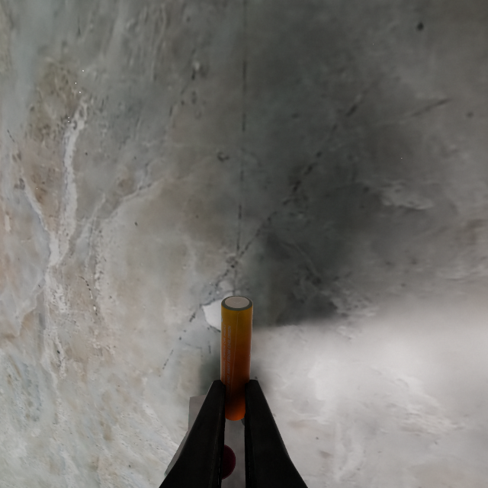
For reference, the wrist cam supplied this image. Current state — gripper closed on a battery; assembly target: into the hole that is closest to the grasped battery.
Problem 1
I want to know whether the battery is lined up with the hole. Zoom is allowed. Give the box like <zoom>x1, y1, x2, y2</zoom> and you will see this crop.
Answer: <zoom>110, 248, 350, 488</zoom>
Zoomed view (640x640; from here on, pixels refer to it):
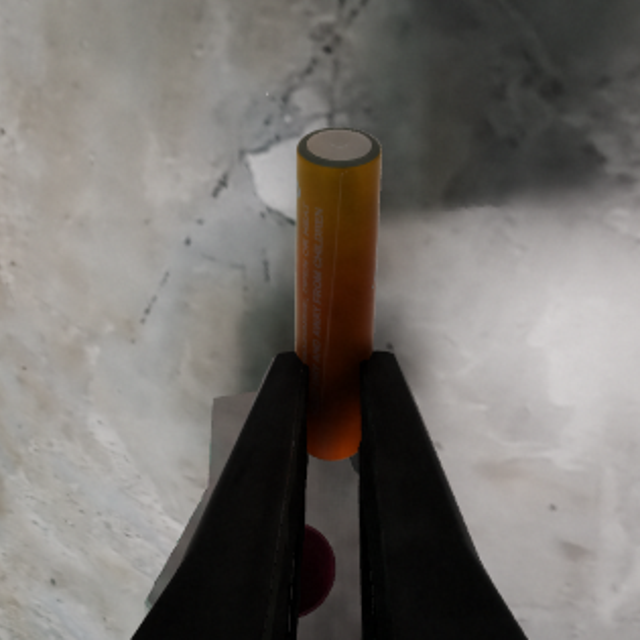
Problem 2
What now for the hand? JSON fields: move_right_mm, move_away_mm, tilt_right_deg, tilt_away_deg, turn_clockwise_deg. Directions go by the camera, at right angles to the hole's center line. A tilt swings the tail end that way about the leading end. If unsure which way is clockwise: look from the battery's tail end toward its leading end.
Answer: {"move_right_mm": -5.3, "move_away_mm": -3.3, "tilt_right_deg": 0, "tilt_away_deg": -1, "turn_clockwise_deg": 0}
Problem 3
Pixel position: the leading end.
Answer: (331, 436)
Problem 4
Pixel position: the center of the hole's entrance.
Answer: (290, 567)
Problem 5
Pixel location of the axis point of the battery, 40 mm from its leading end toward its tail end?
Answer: (338, 174)
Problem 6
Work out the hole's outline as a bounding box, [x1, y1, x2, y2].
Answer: [248, 525, 332, 615]
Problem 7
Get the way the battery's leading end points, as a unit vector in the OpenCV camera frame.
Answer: [-0.03, 0.96, 0.27]
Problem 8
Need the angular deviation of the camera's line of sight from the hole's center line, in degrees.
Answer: 35°
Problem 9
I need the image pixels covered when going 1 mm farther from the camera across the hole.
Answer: 7.6
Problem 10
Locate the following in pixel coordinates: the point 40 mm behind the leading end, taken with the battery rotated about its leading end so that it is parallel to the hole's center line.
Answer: (340, 176)
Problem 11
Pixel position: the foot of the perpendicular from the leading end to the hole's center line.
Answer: (291, 458)
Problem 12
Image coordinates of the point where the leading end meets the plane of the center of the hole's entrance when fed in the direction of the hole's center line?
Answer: (328, 543)
